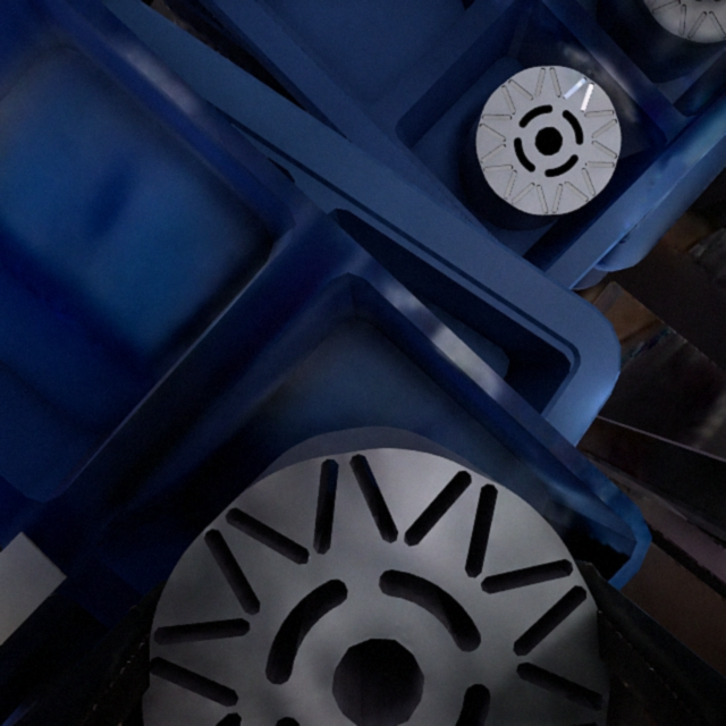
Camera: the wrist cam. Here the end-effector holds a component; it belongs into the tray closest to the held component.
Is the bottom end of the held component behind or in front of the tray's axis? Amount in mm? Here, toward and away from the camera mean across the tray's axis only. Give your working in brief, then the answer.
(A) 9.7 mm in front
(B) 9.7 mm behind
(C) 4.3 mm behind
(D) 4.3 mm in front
Leading end at [370, 580], tray at [369, 544]
Gap along the axis ≈ 10.2 mm
Pushed straight in, it lands at [368, 561]
Its miss has a component of 16.0 px away from the viewer
Scale that way ≈ 3.7 px/mm
Offset = 16.0 / 3.7 = 4.3 mm
=> C
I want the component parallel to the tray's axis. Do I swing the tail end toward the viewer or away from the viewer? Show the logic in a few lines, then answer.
If it were straight, the component would be seen about 28° from end-on
It's seen about 22° from end-on
Its tail end leans 28 - 22 = 6° toward the viewer, so its leading end points away from the viewer
=> away
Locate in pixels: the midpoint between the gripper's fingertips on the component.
[373, 593]
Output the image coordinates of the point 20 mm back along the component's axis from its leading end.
[373, 621]
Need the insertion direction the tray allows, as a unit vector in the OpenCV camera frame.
[-0.02, -0.06, 1.00]
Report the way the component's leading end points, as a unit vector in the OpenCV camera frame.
[-0.02, 0.04, 1.00]
